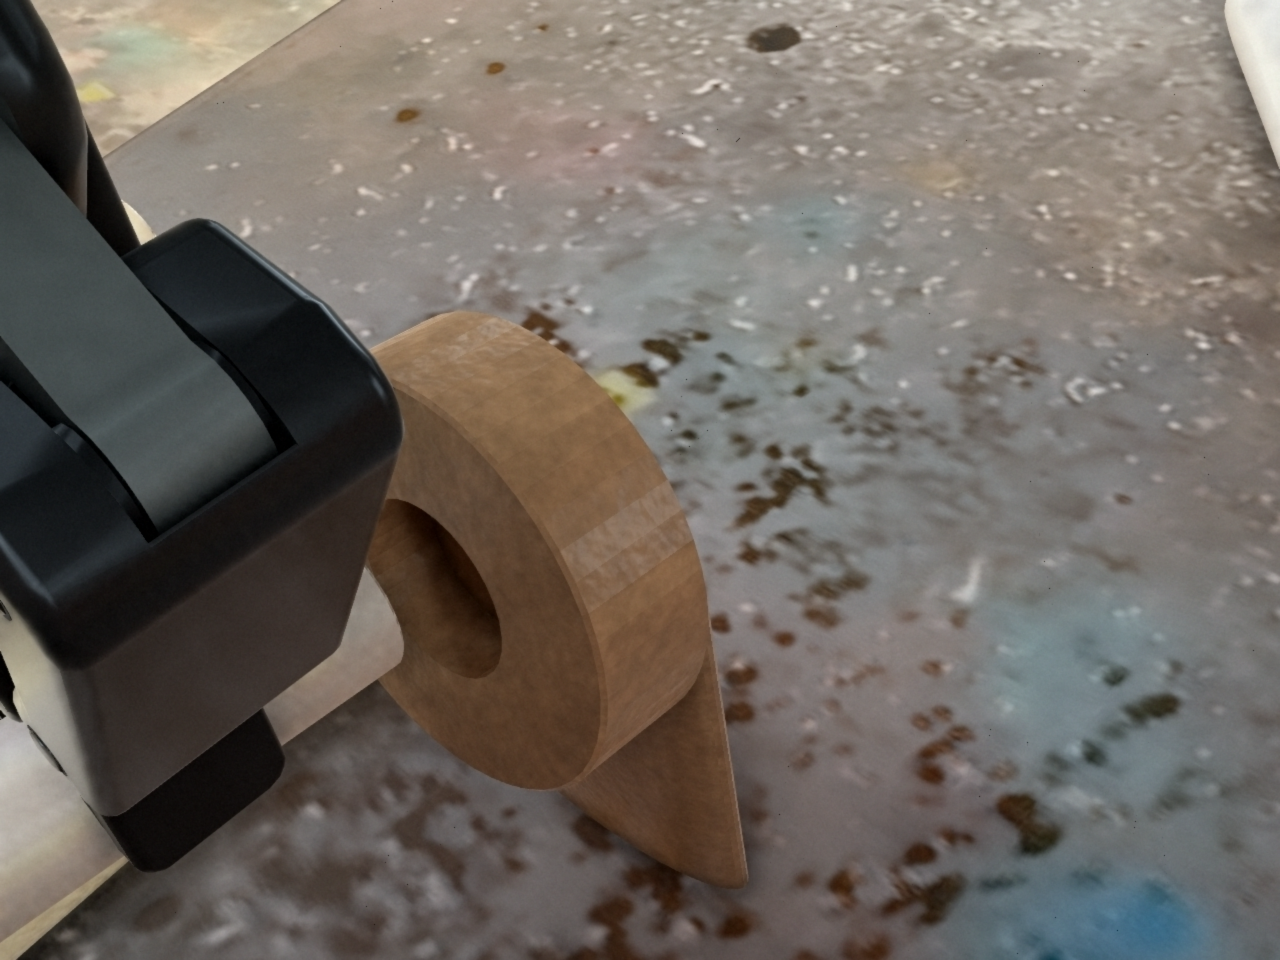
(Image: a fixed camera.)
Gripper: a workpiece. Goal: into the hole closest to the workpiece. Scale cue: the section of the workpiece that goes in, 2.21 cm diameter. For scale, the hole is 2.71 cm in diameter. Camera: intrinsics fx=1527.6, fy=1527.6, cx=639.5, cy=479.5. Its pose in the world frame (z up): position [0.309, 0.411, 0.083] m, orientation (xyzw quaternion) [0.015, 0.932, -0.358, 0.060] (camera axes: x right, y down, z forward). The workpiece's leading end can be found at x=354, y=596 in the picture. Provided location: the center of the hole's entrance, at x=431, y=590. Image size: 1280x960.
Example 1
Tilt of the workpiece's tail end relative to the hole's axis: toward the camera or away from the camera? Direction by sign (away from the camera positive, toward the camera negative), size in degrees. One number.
5.3
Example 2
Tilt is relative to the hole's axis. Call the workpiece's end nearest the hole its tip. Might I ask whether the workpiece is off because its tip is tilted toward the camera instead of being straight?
Yes
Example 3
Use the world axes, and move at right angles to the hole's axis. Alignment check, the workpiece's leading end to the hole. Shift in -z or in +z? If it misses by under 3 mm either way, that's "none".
+z
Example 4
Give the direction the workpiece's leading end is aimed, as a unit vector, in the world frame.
[-0.69, -0.71, -0.13]
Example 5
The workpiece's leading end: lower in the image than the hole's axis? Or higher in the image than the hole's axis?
higher
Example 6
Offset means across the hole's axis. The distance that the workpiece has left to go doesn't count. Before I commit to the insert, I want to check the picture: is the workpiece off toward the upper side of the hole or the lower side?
It's off toward the upper side in the picture.
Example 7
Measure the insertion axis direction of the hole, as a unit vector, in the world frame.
[-0.65, -0.73, -0.22]
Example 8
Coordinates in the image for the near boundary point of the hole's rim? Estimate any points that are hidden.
x=474, y=564
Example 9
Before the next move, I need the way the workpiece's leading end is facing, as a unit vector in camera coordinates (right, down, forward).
[0.71, -0.49, 0.50]
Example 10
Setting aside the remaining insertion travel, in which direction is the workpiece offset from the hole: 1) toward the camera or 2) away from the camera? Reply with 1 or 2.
2
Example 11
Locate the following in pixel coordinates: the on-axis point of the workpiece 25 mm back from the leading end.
x=198, y=698
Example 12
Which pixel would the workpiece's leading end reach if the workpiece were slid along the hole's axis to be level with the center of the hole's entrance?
x=378, y=581
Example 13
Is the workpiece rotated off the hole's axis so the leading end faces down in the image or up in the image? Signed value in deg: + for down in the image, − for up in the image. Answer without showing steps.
-1.4
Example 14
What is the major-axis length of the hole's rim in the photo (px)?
205
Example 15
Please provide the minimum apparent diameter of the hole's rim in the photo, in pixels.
94
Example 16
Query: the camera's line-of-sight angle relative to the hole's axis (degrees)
63.1
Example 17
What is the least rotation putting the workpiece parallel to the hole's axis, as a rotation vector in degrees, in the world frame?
[3, -4, 2]
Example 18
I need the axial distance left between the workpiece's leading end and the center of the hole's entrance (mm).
4.1
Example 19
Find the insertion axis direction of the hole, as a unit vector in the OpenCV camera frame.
[0.68, -0.45, 0.58]
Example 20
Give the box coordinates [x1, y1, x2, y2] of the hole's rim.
[365, 498, 501, 678]
